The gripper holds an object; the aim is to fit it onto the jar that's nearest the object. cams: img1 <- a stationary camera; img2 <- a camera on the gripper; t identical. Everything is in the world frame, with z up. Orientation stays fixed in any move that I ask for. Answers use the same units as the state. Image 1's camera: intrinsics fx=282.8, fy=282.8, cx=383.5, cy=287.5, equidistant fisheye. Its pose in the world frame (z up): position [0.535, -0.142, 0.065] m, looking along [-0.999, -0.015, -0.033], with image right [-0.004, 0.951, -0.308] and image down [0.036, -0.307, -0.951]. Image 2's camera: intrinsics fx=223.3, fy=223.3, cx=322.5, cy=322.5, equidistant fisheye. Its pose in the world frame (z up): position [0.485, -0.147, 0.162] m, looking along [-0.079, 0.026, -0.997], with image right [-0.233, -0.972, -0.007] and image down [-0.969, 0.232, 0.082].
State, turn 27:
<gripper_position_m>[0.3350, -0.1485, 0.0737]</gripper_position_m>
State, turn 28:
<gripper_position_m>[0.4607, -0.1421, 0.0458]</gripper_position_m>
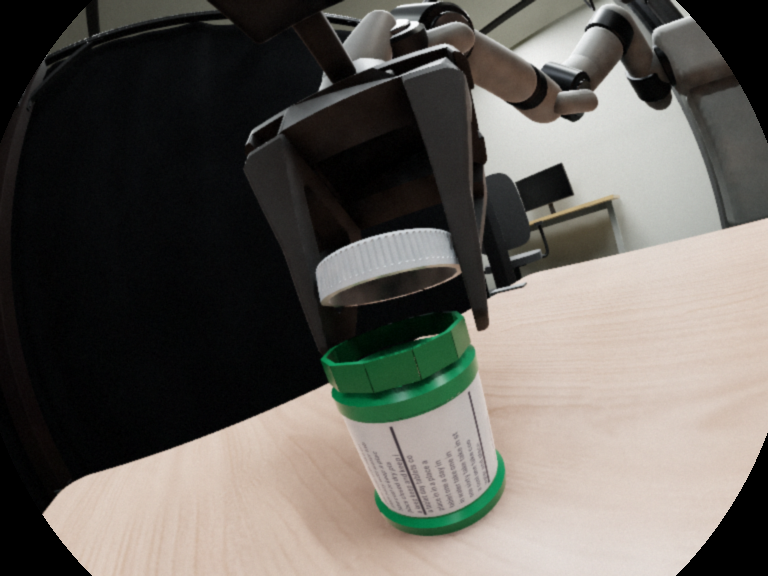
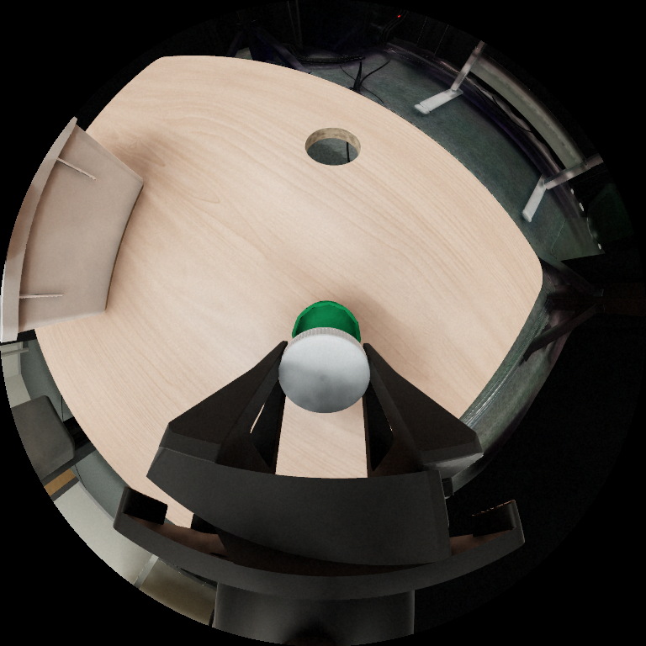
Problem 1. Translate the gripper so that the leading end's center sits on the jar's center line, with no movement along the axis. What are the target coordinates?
[0.4736, -0.1461, 0.0458]
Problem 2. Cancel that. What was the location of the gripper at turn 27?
[0.3350, -0.1485, 0.0737]
